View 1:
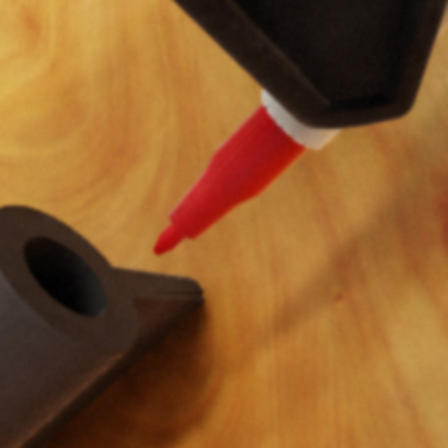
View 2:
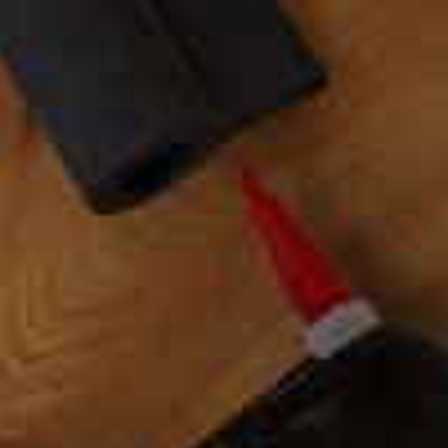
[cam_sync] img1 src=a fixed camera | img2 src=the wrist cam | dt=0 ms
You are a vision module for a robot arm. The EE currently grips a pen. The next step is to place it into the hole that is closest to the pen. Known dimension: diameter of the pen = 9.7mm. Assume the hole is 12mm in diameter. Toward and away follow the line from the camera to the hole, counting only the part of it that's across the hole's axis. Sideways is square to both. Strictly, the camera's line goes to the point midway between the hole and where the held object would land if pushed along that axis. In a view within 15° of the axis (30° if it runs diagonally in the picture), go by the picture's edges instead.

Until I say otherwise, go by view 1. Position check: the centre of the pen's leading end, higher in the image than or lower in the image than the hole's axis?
lower
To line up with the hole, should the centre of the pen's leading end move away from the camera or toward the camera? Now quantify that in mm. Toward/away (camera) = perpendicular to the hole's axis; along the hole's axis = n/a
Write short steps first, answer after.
View 1: leading end at [156, 252], hole at [66, 276]
View 2: leading end at [243, 173], hole at [157, 168]
Let g be the gap along the axis, d the offset away from view 1's camera, and s the offset downward in view 1
s ≈ 5.1 mm
In view 1 it looks 9.5 mm out along the axis: 0.89 g + 0.46 d - 0.01 s = 9.5
In view 2 it looks 9.8 mm across the axis (right is positive): 0.99 d + 0.15 s = 9.8
Solving: g = 6.0 mm, d = 9.1 mm
=> toward, 9.1 mm
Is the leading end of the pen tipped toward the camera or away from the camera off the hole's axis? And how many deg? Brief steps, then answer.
If it were straight, the pen would be seen about 66° from end-on
It's seen about 66° from end-on
Its tail end leans 66 - 66 = 0°
=> 0 deg
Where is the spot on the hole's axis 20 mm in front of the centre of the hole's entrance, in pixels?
[185, 166]
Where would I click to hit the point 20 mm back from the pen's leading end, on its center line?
[266, 144]
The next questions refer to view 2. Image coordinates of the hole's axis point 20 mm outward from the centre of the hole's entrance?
[233, 288]
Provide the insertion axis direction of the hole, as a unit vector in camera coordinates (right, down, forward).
[-0.52, -0.82, 0.24]
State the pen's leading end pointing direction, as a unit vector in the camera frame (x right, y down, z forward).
[-0.50, -0.82, 0.27]
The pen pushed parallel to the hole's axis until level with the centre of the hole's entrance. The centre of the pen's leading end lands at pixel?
[220, 139]
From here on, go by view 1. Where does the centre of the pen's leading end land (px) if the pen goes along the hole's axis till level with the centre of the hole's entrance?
[122, 283]
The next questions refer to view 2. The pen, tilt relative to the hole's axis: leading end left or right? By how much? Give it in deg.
right, 1 deg
